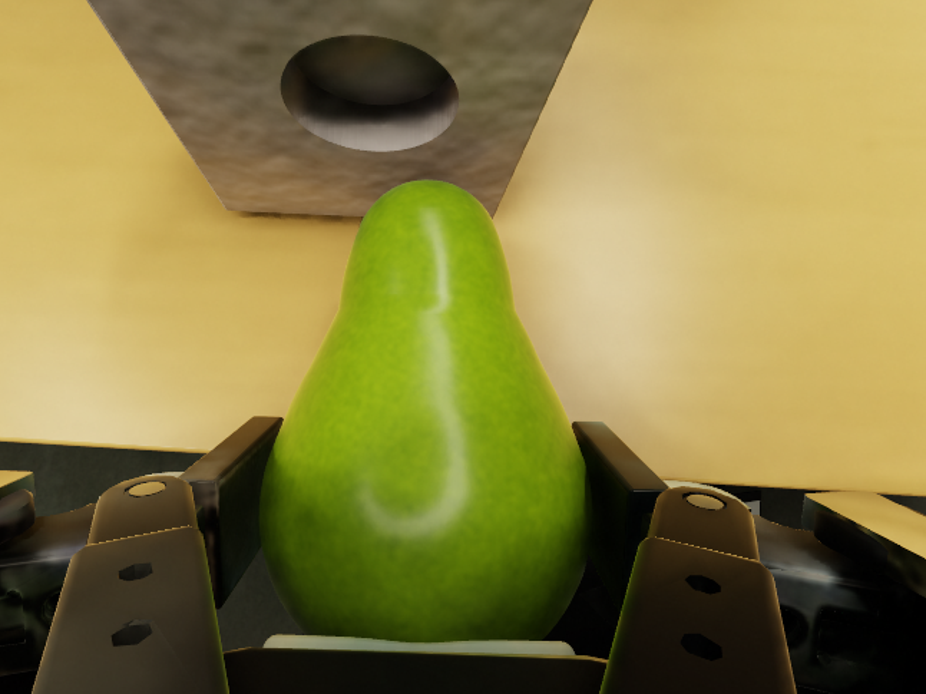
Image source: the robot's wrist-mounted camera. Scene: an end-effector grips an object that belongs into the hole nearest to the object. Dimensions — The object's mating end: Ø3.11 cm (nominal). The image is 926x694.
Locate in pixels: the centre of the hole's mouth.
(370, 102)
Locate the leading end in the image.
(427, 186)
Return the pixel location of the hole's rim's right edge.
(458, 107)
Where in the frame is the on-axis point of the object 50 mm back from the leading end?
(426, 418)
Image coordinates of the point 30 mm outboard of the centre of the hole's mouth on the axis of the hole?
(365, 241)
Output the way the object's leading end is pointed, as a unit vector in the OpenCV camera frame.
[0.00, -1.00, 0.03]
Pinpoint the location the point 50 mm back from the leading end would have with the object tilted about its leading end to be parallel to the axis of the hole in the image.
(424, 419)
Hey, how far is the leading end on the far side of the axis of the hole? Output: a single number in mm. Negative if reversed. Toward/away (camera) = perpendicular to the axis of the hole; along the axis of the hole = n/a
+9.4
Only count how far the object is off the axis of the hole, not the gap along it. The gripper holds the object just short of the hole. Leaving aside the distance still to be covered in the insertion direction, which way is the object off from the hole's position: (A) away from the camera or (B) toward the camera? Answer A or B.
A
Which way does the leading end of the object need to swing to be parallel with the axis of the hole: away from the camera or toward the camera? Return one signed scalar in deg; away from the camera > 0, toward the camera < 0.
+10
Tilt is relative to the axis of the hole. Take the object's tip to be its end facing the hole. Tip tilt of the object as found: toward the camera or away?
As found, the tip is tilted 10° toward the camera.
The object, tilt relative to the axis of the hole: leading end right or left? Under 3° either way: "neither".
neither
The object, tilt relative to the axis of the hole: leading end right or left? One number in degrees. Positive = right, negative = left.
-1
